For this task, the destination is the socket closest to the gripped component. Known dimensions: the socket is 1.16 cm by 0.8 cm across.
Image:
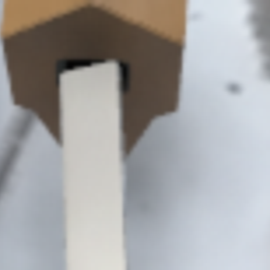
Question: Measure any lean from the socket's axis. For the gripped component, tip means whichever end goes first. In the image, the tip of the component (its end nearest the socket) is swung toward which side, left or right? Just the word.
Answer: left
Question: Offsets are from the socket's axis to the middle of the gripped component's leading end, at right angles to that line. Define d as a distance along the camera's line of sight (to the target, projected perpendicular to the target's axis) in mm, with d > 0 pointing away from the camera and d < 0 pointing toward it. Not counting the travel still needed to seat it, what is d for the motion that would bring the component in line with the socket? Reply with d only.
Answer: 6.4
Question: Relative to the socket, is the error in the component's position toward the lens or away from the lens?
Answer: Toward the lens
